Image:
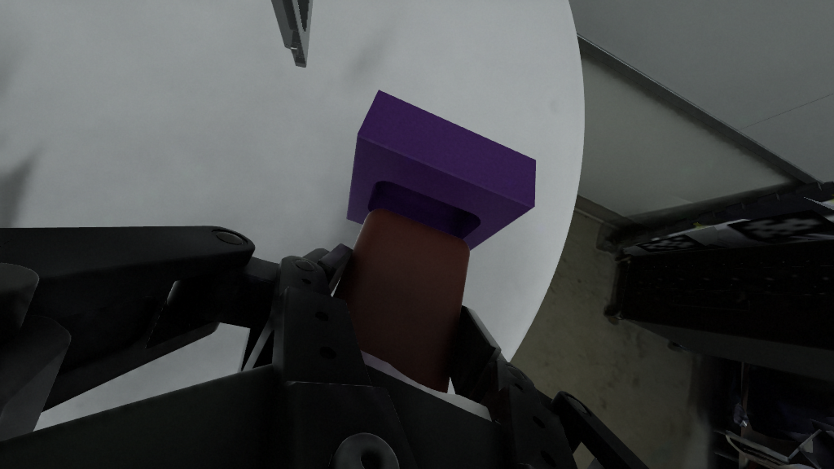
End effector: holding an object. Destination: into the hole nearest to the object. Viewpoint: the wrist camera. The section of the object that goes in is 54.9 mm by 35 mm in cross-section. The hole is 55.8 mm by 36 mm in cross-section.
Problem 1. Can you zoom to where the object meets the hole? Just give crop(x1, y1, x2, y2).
crop(300, 120, 630, 450)
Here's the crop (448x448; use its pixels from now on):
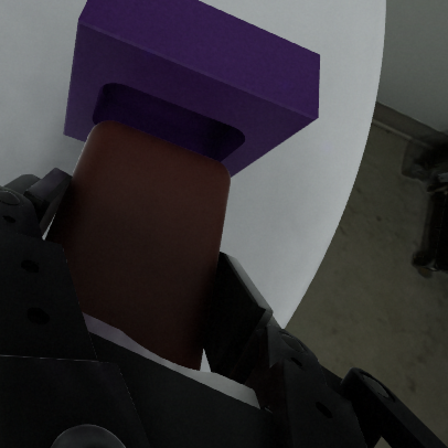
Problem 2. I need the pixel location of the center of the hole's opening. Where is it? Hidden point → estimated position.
(165, 130)
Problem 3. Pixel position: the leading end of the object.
(158, 154)
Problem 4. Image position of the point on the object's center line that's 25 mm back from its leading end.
(141, 212)
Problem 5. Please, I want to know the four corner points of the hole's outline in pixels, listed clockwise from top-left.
(103, 76), (254, 134), (210, 169), (89, 126)
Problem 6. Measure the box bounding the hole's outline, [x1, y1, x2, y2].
[89, 76, 254, 169]
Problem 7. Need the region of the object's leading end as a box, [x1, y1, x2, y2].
[95, 113, 228, 186]
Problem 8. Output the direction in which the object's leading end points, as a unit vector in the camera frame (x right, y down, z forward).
[0.24, -0.84, 0.49]
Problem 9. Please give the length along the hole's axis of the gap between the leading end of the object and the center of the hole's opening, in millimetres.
6.6
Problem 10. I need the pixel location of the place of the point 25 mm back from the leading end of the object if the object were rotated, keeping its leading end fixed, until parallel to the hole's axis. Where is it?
(142, 213)
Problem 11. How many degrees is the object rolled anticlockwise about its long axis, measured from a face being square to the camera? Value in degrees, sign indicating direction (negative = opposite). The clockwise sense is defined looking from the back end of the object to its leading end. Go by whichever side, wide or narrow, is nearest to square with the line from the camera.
-10.0
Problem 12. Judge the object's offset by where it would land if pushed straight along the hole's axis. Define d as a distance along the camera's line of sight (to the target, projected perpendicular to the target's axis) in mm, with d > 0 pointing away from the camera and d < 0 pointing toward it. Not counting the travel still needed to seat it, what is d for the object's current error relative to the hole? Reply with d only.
8.4
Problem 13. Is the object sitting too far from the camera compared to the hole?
Yes
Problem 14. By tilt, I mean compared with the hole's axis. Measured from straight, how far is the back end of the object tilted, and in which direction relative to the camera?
2.3°, toward the camera
